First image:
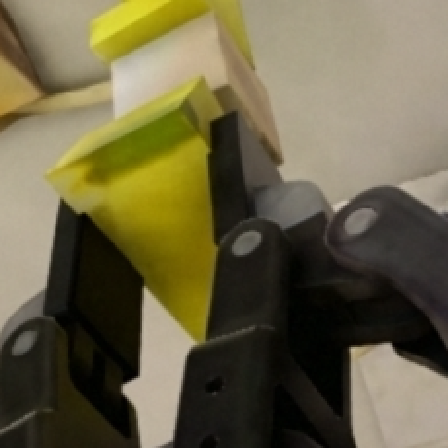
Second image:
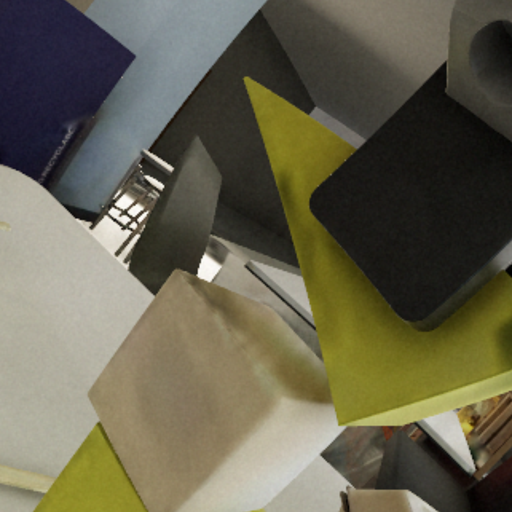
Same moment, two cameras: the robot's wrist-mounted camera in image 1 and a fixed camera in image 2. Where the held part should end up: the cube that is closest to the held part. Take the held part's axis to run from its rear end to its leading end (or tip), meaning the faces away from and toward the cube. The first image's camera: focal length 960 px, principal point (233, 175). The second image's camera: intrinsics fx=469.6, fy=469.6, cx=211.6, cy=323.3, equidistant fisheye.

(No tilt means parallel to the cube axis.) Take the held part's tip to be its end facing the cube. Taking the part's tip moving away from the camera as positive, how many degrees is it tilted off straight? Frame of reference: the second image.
16°
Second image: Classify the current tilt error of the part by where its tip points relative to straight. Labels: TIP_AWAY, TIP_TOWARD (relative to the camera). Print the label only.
TIP_AWAY
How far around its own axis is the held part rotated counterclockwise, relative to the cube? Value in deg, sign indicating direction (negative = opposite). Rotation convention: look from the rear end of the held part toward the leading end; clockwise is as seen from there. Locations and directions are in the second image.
0
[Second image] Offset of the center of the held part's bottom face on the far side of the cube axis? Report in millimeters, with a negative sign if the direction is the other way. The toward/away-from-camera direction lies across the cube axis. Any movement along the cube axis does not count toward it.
5.8
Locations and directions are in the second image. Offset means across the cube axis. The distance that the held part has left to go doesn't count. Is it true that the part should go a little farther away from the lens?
No
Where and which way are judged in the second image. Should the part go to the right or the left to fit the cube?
It should go to the right.
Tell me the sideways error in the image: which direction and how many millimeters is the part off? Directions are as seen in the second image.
Left, 3.5 mm
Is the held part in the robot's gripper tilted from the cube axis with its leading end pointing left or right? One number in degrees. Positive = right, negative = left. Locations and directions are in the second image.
-25
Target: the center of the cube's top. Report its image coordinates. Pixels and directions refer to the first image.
(202, 152)
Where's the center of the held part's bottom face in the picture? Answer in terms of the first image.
(211, 226)
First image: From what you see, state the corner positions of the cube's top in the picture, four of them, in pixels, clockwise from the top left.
(112, 140), (228, 81), (288, 164), (179, 216)
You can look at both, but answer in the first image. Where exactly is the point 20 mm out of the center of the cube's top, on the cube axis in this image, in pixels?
(212, 216)
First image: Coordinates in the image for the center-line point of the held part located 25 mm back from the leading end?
(192, 272)
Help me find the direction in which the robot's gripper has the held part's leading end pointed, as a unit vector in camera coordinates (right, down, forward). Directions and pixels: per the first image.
[0.12, -0.30, 0.95]
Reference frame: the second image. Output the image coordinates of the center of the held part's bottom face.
(327, 246)
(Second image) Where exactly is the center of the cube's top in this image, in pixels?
(276, 341)
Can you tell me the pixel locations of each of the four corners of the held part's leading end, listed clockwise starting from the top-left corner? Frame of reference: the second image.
(242, 77), (318, 152), (401, 425), (337, 426)
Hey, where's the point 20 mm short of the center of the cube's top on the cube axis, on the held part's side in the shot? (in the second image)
(357, 243)
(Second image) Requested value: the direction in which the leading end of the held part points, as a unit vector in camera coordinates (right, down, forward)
[-0.77, 0.34, 0.54]
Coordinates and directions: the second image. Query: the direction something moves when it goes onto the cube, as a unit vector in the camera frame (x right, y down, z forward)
[-0.59, 0.75, 0.30]
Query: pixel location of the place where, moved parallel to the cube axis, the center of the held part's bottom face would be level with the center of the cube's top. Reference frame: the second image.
(266, 321)
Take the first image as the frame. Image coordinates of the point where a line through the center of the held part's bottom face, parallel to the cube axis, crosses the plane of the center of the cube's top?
(203, 174)
